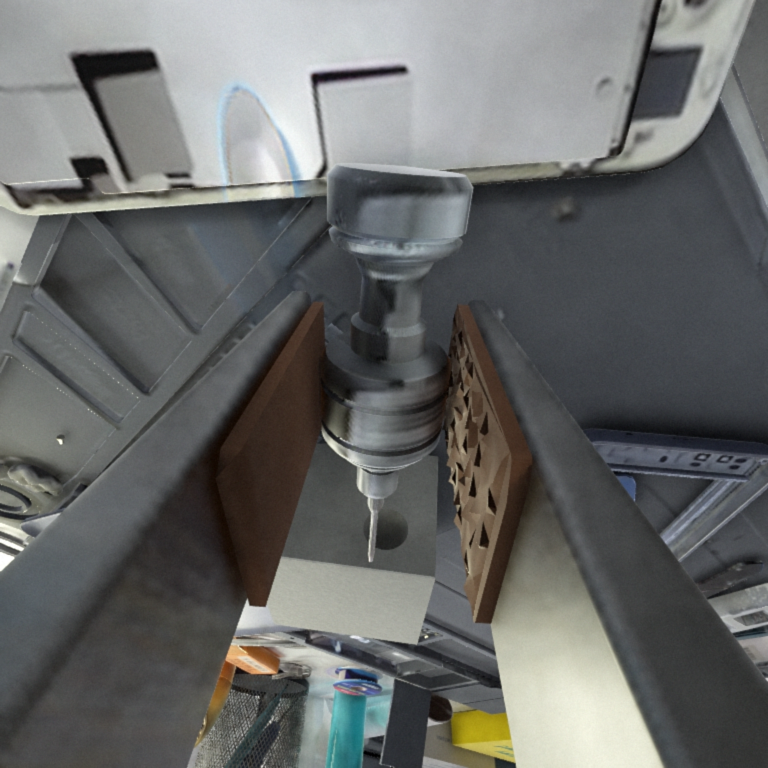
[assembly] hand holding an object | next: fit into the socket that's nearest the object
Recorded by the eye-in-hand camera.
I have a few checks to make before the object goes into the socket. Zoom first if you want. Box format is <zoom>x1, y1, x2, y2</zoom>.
<zoom>220, 390, 560, 730</zoom>
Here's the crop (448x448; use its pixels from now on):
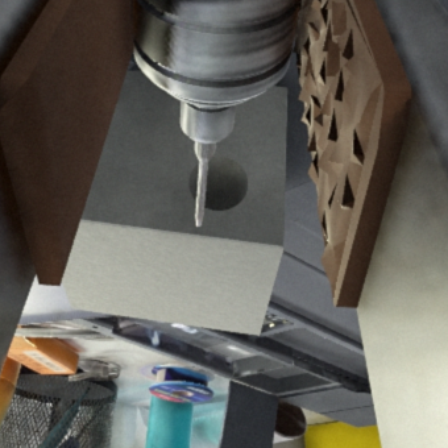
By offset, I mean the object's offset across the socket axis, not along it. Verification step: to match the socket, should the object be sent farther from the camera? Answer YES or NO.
YES
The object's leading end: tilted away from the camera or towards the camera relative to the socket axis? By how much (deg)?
Towards, 11.8°
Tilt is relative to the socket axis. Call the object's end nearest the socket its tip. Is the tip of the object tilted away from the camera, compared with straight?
No
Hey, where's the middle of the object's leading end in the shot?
(198, 225)
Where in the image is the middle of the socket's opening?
(218, 182)
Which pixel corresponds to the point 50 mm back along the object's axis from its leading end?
(216, 14)
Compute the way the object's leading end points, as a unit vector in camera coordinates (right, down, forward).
[-0.07, 0.86, 0.50]
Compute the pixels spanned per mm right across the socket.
4.1
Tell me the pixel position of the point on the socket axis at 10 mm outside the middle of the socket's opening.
(220, 160)
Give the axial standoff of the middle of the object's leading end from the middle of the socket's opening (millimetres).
14.9 mm
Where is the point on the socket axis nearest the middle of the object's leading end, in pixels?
(221, 148)
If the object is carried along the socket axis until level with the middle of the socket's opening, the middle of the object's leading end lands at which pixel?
(197, 257)
